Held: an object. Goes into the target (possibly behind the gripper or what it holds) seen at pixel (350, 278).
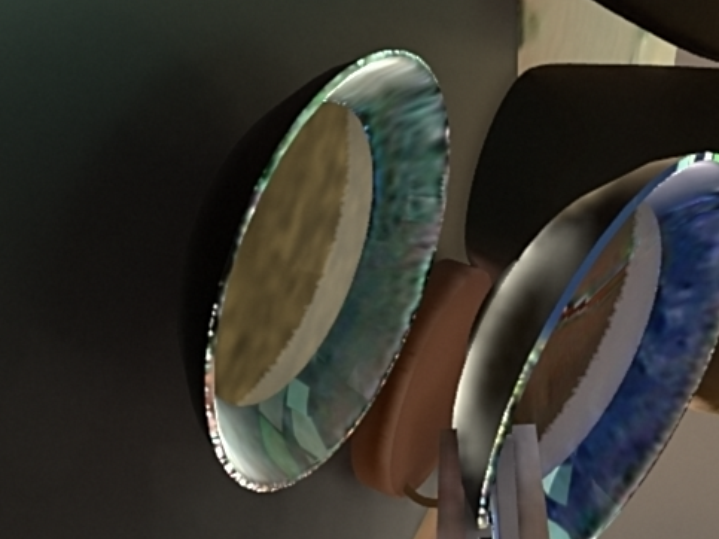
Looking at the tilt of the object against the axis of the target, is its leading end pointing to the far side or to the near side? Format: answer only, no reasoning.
far side
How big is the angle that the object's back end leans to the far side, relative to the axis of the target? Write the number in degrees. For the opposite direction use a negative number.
-16
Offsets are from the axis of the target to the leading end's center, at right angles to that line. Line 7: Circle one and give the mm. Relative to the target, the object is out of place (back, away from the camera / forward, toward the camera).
Back, away from the camera, 15.0 mm
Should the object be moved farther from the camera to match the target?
No
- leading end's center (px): (515, 320)
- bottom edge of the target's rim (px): (280, 481)
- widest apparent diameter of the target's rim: 438 px
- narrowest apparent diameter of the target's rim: 182 px
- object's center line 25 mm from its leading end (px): (625, 376)
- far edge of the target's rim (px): (417, 301)
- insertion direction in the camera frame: [-0.92, -0.30, 0.24]
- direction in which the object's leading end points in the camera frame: [-0.78, -0.36, 0.50]
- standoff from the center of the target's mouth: 28.5 mm
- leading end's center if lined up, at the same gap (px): (492, 330)
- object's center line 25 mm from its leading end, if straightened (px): (638, 362)
